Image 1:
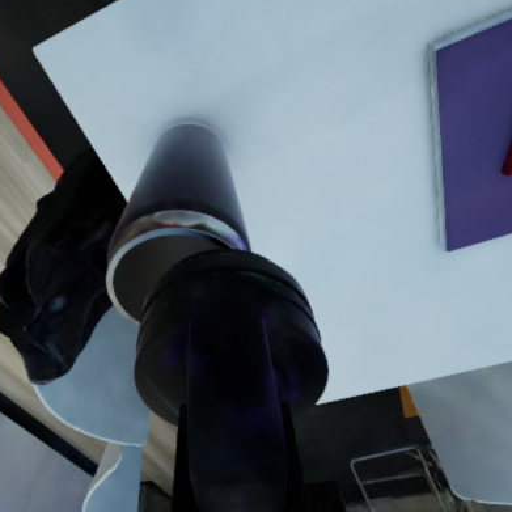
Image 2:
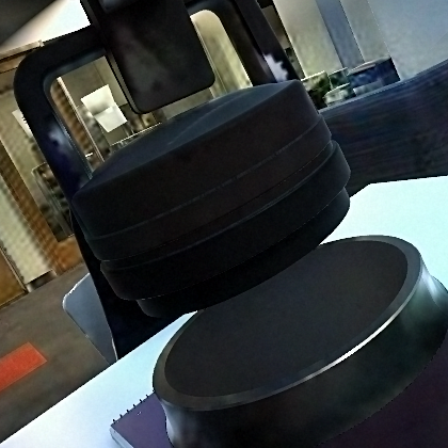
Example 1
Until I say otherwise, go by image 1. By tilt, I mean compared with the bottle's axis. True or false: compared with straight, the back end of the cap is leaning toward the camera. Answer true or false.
true
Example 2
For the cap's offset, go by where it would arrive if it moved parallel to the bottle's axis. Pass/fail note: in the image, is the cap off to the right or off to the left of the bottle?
Off to the right
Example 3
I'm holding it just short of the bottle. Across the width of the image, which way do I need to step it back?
To the left.
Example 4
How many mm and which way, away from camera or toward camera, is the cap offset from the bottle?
1.4 mm toward the camera.
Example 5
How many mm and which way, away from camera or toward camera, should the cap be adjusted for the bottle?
1.4 mm away from the camera.
